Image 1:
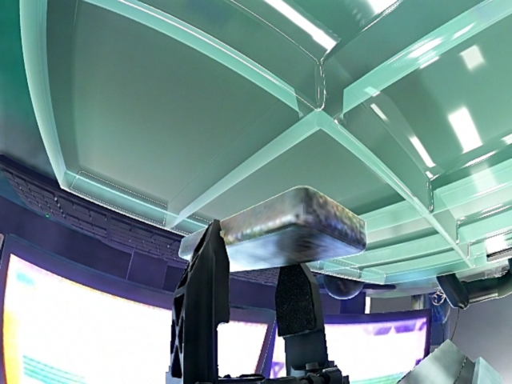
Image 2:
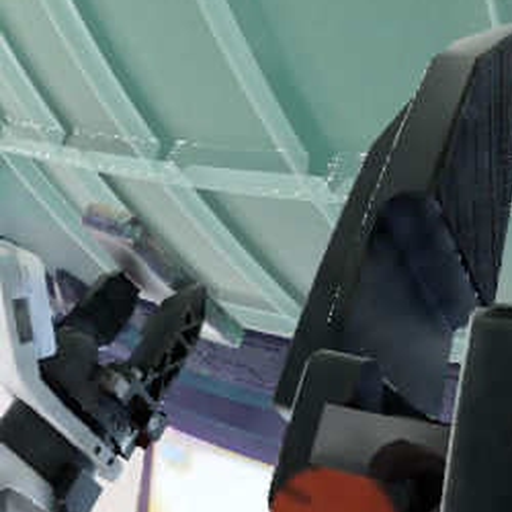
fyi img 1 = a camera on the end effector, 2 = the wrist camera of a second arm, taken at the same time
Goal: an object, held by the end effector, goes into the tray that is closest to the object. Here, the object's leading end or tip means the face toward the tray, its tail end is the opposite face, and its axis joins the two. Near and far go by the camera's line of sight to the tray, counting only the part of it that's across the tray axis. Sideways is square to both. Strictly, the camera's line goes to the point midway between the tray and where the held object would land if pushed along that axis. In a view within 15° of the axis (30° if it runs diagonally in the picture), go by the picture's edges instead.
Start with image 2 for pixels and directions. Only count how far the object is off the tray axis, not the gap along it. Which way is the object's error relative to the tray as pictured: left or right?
Left

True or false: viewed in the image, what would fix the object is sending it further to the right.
True

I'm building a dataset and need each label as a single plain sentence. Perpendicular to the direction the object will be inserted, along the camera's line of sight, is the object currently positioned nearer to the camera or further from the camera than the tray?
It is positioned further from the camera.

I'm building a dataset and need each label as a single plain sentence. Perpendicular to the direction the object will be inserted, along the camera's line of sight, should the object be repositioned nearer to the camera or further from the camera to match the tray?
It should be repositioned nearer to the camera.

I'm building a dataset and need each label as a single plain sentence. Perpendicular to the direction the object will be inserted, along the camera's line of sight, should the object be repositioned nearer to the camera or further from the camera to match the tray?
It should be repositioned nearer to the camera.
